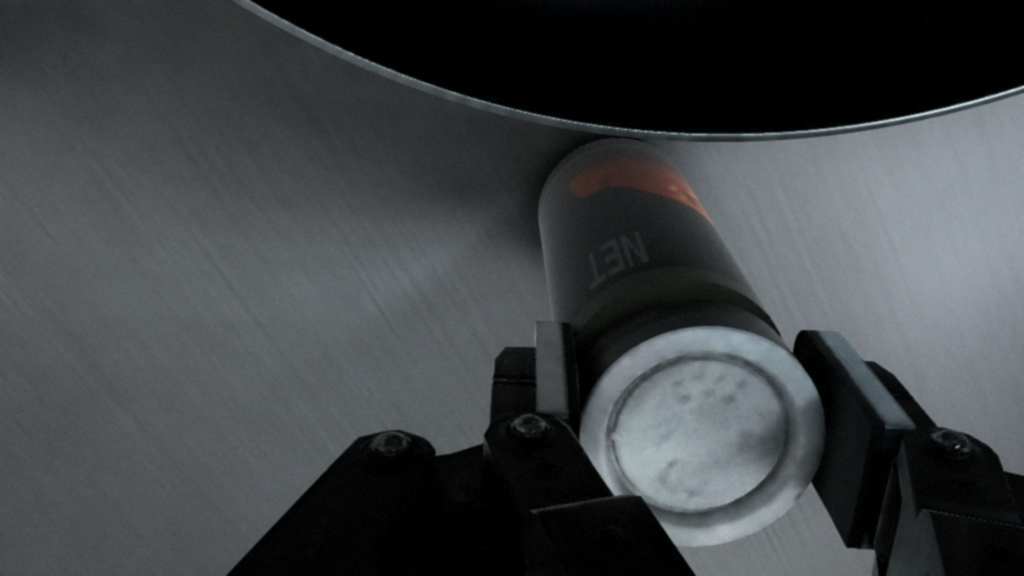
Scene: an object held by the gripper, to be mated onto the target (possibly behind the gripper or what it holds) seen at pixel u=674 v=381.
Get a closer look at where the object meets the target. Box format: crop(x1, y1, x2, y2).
crop(490, 100, 960, 570)
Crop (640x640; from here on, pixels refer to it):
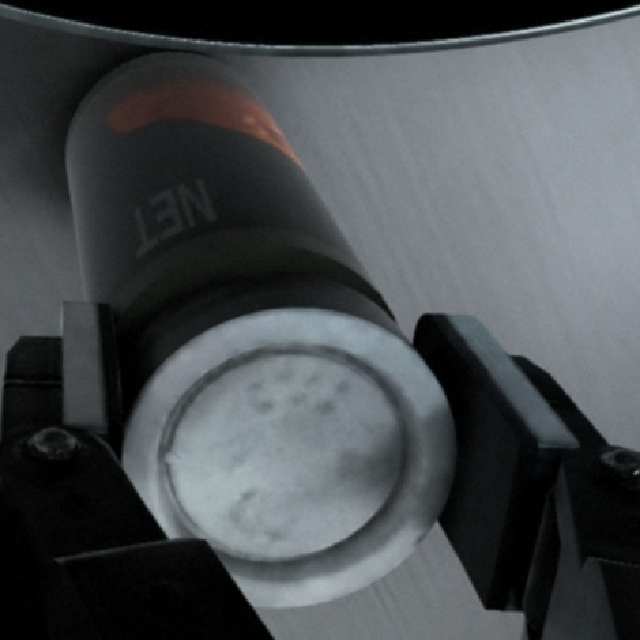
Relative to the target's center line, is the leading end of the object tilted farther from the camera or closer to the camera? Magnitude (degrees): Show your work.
Leading end at (266, 417)
10 mm back along its center line: (282, 455)
If it were straight, that would be at (281, 462)
The difference has a component of 6.0 px closer to the camera
At about 6.74 px/mm, that's 6.0 / 6.74 = 0.9 mm
Its tail end leans asin(0.9 / 10) = 5° that way, so its leading end points farther from the camera
Answer: 5 degrees farther
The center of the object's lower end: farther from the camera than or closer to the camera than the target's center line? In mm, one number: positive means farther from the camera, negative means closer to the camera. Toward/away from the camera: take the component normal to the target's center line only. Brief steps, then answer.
Leading end at (266, 417), target at (251, 383)
Gap along the axis ≈ 4.5 mm
Pushed straight on, it lands at (260, 398)
Its miss has a component of 17.4 px farther from the camera
Scale that way ≈ 6.4 px/mm
Offset = 17.4 / 6.4 = 2.7 mm
Answer: 2.7
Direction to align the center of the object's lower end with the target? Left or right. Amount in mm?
0.5 mm left
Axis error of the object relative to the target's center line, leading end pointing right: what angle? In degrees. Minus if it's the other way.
-2
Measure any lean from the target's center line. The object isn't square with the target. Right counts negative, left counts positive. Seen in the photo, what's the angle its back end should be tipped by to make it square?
2°
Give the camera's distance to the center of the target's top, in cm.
16.6 cm
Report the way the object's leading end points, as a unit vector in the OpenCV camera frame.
[-0.01, -0.34, 0.94]
